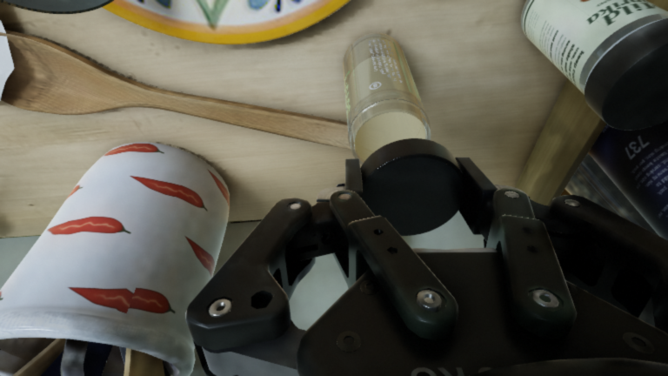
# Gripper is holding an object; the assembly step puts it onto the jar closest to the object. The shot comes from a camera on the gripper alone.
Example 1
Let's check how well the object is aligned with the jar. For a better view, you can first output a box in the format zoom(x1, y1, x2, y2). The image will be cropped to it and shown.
zoom(330, 60, 510, 240)
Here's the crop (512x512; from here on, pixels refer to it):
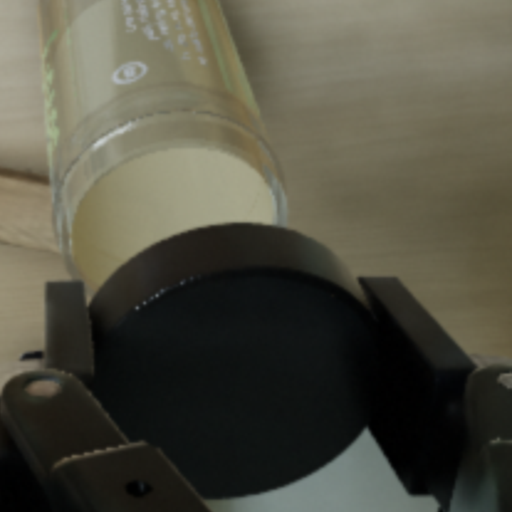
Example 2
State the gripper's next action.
Tilt the object's rear end 8.4 degrees further from the camera, pivoting on its leading end. Shift the object 4 mm to the left. Then slide it straight on.
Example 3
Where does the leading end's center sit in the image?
[218, 348]
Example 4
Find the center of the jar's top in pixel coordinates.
[172, 236]
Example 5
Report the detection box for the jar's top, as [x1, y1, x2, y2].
[60, 139, 289, 317]
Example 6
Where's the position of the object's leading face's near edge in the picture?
[191, 227]
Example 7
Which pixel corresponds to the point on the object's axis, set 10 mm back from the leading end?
[229, 384]
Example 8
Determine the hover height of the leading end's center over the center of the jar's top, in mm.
33 mm
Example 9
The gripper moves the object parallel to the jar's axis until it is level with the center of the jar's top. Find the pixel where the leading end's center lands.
[190, 230]
